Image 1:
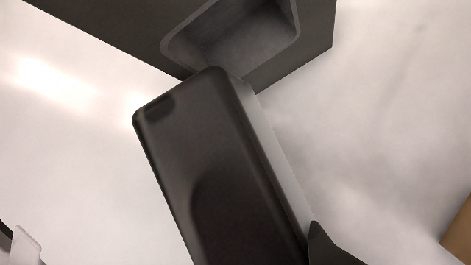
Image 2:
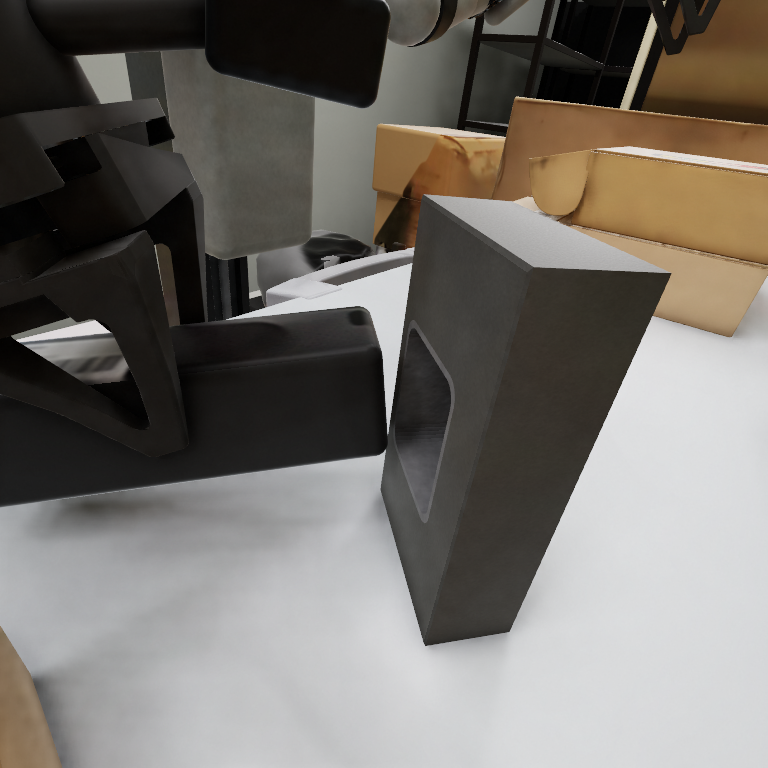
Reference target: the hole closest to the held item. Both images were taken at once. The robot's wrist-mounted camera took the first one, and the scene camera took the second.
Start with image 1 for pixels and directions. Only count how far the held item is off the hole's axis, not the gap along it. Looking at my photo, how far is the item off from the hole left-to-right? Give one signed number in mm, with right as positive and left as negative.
-29.5 mm
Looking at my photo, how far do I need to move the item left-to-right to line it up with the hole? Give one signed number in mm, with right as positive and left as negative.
+29.5 mm
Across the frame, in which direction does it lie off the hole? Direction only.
left
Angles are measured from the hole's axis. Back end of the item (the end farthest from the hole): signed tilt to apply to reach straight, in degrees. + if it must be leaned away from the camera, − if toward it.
-9.5°
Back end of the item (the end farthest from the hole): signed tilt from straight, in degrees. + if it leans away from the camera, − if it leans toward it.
9.5°
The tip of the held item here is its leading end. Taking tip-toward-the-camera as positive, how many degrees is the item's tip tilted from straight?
9.5 degrees
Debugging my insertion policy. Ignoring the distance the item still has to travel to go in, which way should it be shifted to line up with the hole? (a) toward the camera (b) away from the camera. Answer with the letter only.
a
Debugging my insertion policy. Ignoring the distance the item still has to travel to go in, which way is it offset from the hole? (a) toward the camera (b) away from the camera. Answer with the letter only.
b
